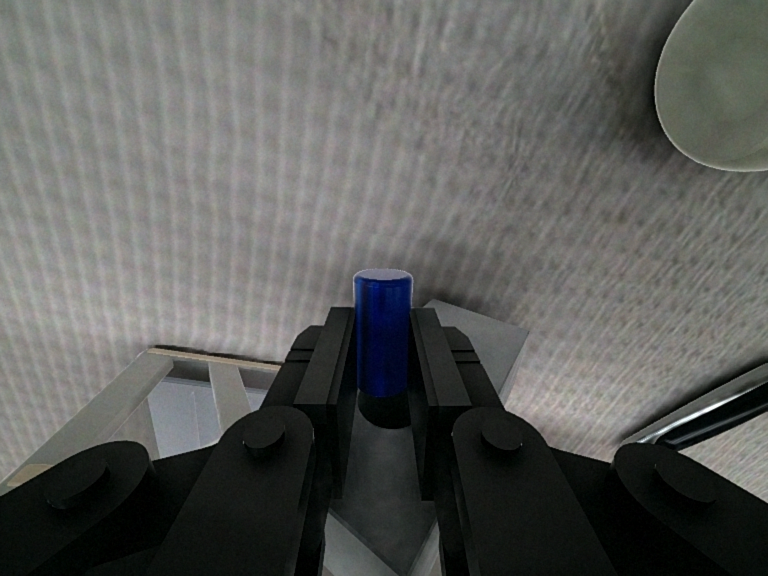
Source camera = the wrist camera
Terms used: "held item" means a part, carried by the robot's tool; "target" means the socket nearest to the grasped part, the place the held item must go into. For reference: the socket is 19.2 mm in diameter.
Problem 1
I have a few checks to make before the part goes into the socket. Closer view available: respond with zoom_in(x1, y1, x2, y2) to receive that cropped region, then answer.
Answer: zoom_in(250, 240, 490, 480)
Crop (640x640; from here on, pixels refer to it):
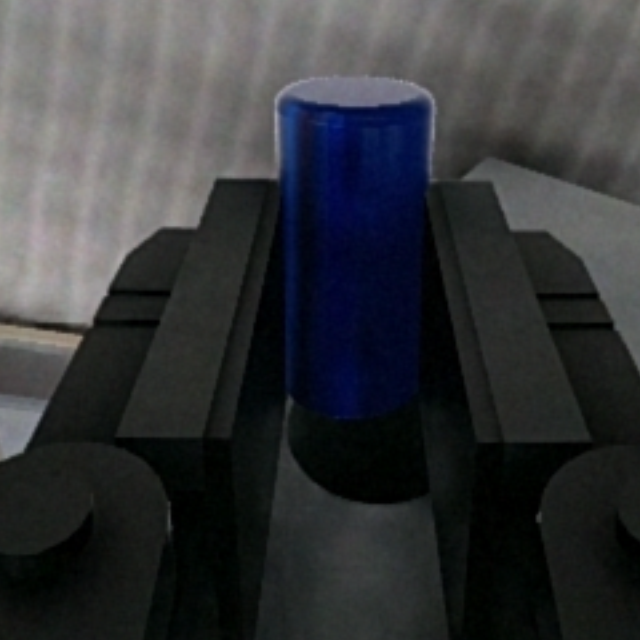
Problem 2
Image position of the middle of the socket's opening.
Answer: (377, 426)
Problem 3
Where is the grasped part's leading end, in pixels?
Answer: (351, 377)
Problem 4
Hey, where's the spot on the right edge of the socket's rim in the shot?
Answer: (467, 430)
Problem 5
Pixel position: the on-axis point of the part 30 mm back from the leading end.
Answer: (355, 92)
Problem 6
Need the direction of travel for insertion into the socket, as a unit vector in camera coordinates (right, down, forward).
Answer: [-0.03, 0.89, 0.45]
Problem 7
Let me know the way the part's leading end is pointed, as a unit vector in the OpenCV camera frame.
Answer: [-0.01, 0.96, 0.27]
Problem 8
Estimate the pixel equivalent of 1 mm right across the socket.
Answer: 9.4
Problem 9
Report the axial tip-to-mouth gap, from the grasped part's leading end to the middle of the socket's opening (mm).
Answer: 7 mm
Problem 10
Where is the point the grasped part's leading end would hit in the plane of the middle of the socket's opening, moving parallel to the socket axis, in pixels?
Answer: (349, 427)
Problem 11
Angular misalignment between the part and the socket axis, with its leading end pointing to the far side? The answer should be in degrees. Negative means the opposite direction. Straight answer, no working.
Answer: -11
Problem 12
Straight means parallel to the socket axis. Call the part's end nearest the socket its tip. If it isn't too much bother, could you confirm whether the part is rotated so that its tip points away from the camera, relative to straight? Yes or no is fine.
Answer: No
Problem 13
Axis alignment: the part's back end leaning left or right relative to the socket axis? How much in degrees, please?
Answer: left, 1°
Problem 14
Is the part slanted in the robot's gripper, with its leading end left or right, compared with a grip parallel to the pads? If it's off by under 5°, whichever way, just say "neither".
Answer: neither
